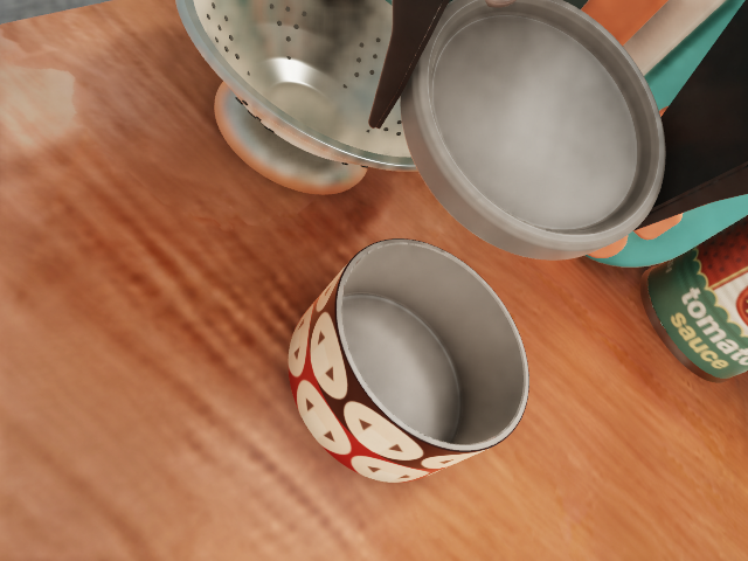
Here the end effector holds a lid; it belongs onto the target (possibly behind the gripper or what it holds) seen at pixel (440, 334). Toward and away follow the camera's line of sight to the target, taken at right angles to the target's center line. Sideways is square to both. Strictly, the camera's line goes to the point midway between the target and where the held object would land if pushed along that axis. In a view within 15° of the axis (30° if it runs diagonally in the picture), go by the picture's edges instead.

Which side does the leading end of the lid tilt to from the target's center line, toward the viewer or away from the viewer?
away

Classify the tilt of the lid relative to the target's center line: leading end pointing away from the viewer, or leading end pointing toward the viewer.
away

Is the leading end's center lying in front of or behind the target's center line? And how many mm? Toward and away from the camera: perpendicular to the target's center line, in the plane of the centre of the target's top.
23 mm behind

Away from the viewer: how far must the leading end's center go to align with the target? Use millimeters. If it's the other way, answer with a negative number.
-23

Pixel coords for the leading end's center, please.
(527, 129)

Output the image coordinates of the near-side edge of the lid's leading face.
(433, 199)

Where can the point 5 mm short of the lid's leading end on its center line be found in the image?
(539, 119)

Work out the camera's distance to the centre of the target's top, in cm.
14.7 cm

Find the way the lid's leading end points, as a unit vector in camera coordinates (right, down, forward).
[-0.31, 0.25, 0.92]

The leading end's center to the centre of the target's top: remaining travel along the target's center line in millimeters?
45 mm

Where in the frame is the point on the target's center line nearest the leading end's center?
(565, 240)

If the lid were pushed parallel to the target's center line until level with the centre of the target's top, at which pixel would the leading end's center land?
(423, 235)
